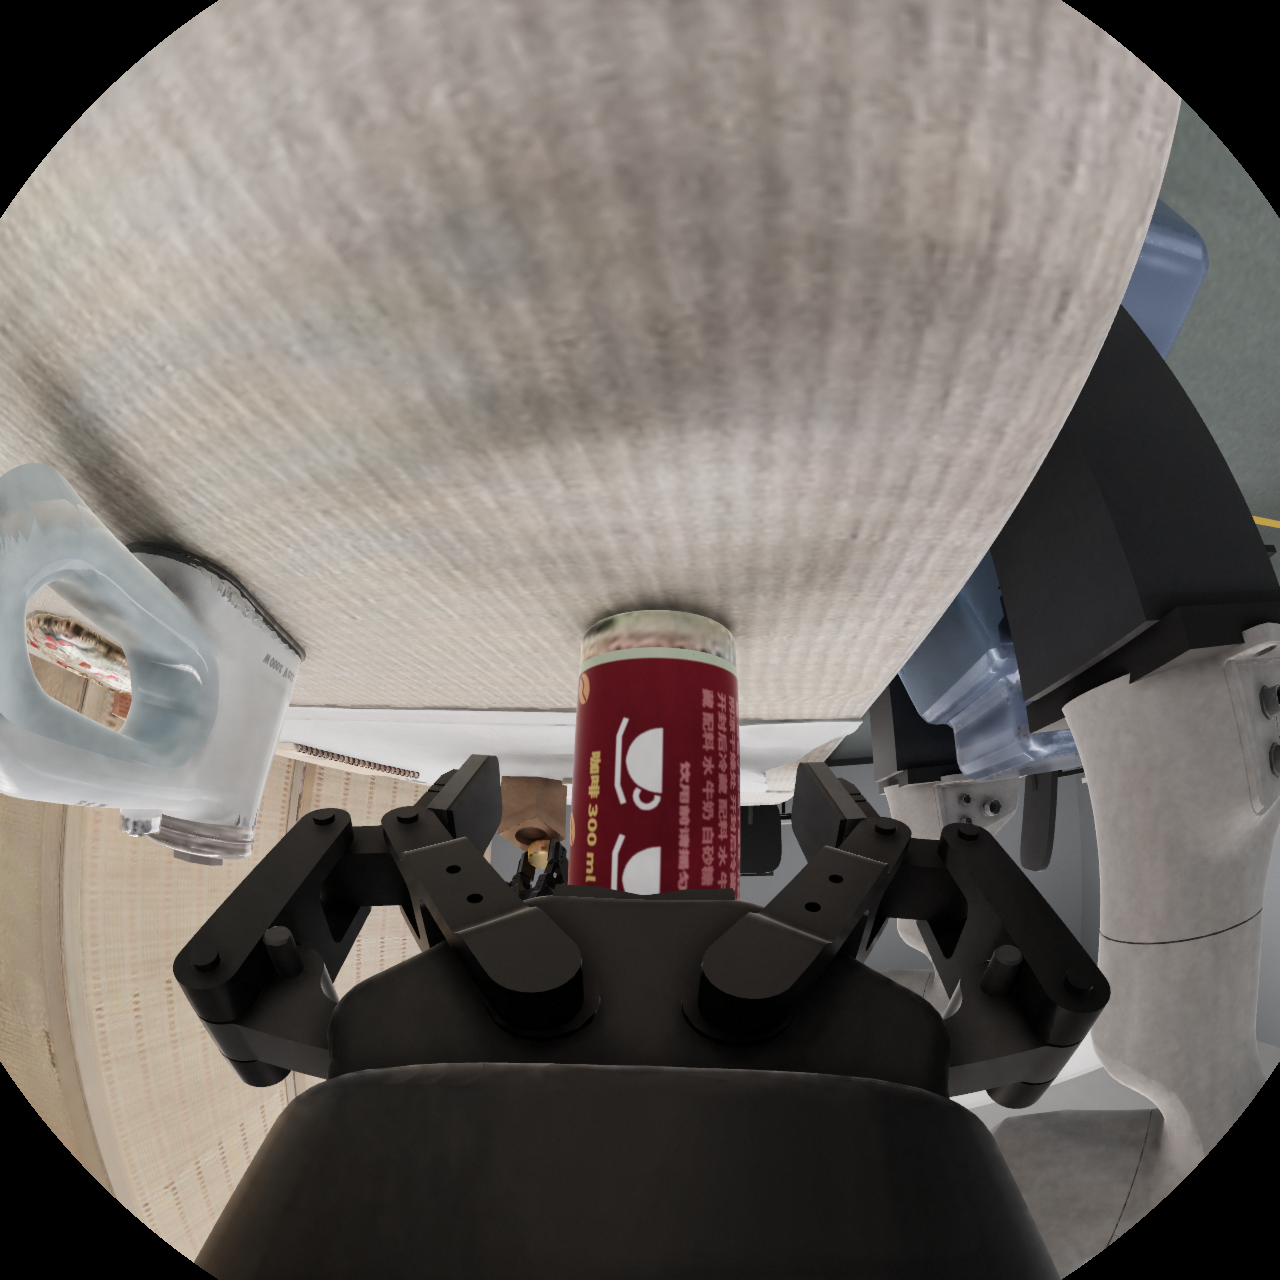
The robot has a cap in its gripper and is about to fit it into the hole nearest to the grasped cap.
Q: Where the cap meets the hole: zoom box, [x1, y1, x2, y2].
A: [480, 800, 590, 910]
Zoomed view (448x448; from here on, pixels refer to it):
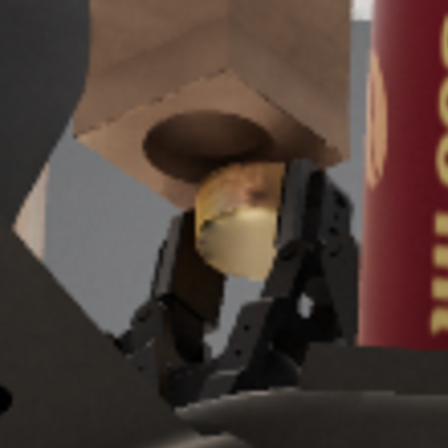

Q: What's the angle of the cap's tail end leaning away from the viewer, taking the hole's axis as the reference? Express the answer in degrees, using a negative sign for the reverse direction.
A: -3

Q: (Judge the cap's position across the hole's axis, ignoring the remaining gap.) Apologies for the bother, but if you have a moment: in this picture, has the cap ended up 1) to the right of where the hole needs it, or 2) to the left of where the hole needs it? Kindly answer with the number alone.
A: 1

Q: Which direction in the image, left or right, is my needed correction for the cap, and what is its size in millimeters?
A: Left, 15.8 mm

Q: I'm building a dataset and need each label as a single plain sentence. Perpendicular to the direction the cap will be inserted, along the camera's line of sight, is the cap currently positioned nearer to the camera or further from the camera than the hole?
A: It is positioned further from the camera.

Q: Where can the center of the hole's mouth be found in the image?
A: [209, 149]

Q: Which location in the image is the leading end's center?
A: [260, 198]

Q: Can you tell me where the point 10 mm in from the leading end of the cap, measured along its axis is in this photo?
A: [260, 224]

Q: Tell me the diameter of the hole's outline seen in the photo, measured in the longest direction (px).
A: 134

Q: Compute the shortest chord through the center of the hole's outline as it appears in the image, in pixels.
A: 74

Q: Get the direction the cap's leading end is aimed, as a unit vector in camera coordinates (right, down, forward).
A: [-0.12, -0.52, 0.84]

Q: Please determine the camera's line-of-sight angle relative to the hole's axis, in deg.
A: 56

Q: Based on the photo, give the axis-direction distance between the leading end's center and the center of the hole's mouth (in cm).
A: 0.55

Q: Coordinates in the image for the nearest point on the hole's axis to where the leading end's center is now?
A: [209, 163]

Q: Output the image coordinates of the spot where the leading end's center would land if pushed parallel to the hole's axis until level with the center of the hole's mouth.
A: [260, 184]
